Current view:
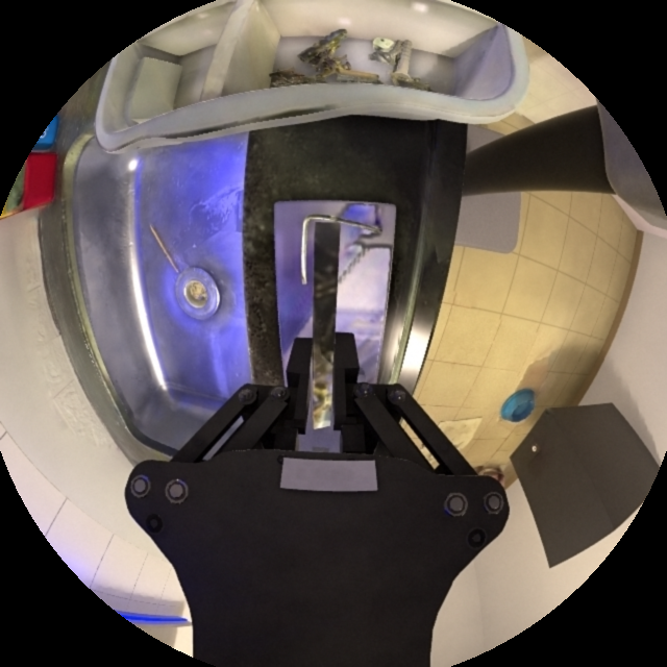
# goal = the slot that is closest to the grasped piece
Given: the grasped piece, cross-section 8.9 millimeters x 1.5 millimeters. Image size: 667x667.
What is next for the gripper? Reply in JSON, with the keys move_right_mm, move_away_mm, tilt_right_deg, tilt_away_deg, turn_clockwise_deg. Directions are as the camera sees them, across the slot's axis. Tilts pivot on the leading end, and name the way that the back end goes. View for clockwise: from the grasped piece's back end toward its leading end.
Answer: {"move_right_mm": -1.3, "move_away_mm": 6.1, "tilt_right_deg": -2, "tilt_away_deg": 0, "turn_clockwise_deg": 25}
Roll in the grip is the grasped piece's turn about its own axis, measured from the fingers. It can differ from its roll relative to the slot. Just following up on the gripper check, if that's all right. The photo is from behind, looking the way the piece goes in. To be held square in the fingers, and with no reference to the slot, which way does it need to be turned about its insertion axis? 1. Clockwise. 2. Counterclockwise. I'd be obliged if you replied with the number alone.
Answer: 1
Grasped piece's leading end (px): (321, 426)
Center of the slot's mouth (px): (320, 449)
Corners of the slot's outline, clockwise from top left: (312, 446), (329, 448), (329, 452), (311, 450)
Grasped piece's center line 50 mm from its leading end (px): (323, 339)
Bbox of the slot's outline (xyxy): [311, 446, 329, 452]
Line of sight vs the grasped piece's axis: 41°
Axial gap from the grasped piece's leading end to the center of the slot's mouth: 28 mm
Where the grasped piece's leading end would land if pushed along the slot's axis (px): (323, 457)
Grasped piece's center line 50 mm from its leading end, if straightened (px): (318, 339)
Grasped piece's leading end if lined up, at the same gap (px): (318, 418)
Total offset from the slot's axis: 6 mm
